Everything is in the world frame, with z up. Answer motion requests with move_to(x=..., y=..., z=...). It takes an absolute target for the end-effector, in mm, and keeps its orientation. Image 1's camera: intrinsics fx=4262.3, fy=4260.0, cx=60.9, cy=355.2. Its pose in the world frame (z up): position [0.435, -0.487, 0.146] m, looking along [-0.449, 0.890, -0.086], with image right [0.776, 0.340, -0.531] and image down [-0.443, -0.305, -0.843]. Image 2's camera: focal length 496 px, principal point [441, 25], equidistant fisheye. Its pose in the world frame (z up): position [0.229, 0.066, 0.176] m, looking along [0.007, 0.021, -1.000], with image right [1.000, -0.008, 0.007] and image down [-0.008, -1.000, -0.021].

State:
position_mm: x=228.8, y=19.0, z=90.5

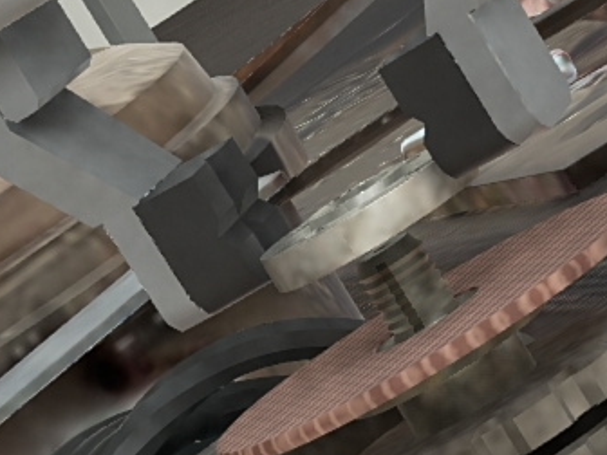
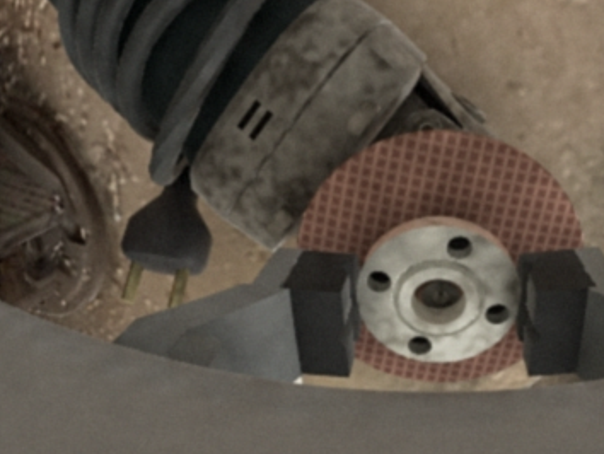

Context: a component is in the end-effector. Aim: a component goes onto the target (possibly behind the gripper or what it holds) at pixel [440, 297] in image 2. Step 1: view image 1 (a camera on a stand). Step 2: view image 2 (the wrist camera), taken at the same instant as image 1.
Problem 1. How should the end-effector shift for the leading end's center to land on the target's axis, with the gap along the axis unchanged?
move_to(x=229.2, y=15.7, z=90.5)
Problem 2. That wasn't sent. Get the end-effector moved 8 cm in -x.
move_to(x=148.8, y=19.0, z=90.5)
